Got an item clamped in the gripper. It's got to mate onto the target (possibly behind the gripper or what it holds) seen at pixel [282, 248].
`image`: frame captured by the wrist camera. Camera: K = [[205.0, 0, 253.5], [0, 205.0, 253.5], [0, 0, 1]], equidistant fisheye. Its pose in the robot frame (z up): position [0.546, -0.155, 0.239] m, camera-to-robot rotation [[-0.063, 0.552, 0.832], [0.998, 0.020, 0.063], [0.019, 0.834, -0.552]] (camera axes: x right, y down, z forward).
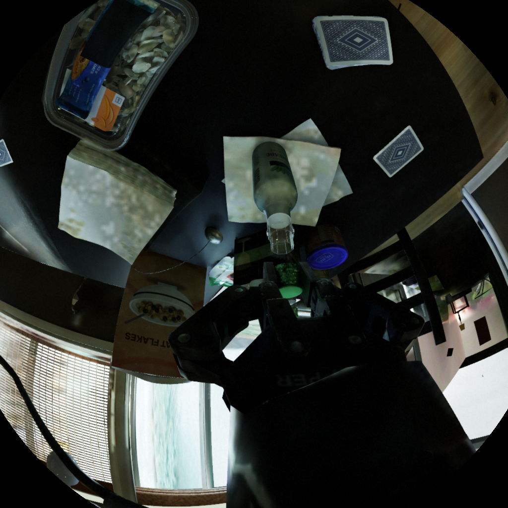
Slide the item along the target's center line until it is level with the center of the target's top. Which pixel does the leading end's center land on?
(283, 250)
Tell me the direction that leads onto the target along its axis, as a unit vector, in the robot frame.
[0.00, 0.00, -1.00]
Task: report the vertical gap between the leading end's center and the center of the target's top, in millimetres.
20.8
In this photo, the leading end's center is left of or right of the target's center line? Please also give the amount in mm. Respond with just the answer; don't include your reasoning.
0.2 mm right
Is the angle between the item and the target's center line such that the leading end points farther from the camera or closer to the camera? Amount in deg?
2° farther
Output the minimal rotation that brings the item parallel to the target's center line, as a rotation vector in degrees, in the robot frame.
[1, 2, 0]
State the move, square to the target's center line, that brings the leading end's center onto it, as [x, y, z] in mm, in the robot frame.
[-2.9, -0.9, 0.0]
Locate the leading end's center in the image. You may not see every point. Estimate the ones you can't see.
(285, 270)
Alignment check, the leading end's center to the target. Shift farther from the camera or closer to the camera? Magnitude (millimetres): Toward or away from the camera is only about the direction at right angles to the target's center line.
3.0 mm closer
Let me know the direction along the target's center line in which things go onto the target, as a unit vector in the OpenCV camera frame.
[-0.02, -0.83, 0.55]
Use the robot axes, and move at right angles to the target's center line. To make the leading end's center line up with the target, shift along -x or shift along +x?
-x
